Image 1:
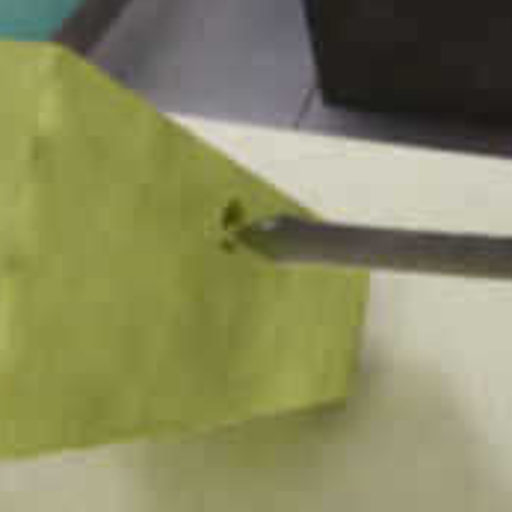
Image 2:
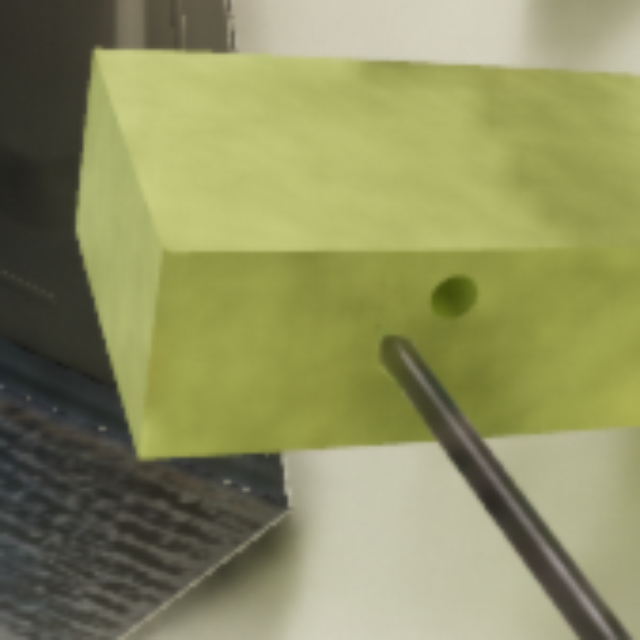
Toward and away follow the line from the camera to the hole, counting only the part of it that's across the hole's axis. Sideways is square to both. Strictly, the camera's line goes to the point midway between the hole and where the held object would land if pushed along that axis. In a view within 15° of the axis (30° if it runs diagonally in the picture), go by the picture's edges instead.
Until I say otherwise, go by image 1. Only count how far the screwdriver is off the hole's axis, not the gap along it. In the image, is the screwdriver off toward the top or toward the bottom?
Bottom
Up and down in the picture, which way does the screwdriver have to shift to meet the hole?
Up
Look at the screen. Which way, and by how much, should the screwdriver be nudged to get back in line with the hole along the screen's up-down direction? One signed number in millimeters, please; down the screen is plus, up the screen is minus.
-0.8 mm
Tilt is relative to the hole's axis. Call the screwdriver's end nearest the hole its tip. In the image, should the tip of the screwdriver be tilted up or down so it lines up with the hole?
up
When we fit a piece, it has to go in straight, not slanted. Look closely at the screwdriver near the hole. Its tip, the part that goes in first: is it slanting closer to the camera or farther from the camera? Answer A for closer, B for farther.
A
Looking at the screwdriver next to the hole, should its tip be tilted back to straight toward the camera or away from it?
Its tip should be tilted back away from the camera.
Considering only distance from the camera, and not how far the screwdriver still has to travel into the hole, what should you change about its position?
Move it farther from the camera
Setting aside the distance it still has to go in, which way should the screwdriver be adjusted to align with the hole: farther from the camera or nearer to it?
Farther
